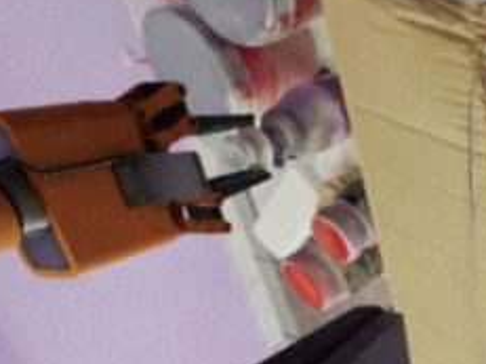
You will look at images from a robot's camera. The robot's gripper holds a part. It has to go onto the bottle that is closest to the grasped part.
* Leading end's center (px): (256, 146)
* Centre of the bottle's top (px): (271, 141)
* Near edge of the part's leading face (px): (270, 140)
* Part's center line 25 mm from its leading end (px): (235, 153)
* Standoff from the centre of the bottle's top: 1.1 cm
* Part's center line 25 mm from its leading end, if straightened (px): (233, 158)
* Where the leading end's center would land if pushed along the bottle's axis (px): (266, 141)

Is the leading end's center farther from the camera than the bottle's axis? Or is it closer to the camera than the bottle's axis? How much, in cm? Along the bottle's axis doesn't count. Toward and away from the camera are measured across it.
Unclear from this view: probably between 0.3 cm closer and 0.9 cm farther. I'd look again from closer, or from another side.

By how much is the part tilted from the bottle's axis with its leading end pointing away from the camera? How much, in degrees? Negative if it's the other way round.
12

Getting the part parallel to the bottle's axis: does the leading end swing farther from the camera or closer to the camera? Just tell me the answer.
Closer

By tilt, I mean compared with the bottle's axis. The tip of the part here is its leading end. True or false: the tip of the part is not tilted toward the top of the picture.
True
